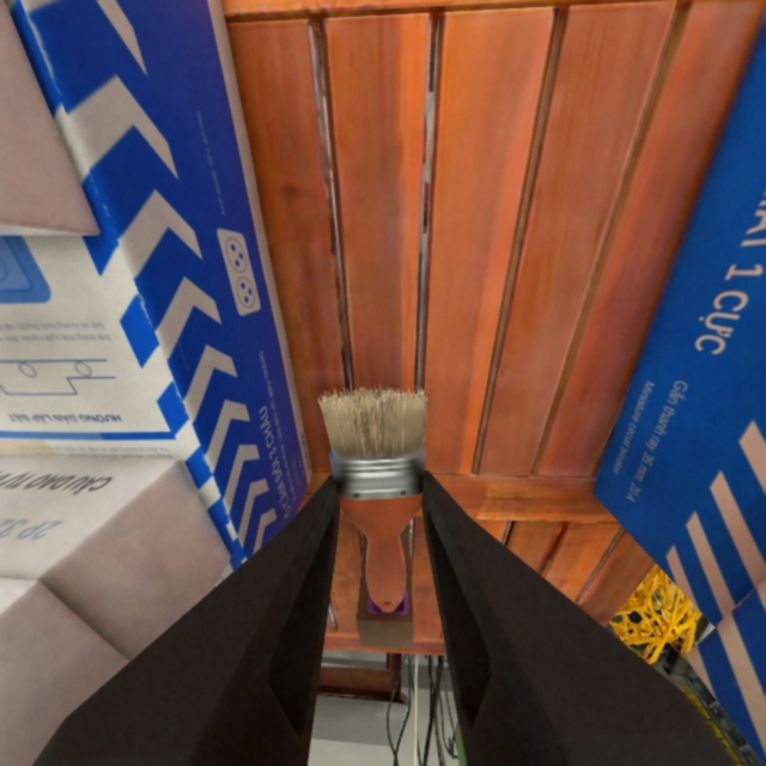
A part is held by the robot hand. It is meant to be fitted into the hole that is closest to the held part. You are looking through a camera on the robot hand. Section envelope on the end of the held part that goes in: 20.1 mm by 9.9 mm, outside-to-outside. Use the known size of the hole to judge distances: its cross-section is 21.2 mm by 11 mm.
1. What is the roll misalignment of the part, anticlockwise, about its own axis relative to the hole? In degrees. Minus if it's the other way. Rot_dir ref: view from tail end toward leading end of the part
4
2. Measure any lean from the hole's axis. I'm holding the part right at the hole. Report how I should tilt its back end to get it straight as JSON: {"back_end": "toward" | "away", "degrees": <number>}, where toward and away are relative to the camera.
{"back_end": "away", "degrees": 4}
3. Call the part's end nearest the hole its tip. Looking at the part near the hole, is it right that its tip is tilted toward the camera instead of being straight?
No
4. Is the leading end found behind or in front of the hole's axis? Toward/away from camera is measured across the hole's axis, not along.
In front
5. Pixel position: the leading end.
[388, 605]
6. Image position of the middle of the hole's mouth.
[388, 600]
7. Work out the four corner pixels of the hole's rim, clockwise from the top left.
[372, 590], [403, 591], [404, 611], [371, 610]
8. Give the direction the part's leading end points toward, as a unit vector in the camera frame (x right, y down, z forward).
[0.04, 0.87, 0.49]
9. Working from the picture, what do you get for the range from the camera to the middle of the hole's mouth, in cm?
21.6 cm
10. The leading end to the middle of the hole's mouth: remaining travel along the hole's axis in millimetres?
1.6 mm
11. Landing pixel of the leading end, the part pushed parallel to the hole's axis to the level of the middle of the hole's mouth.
[388, 606]
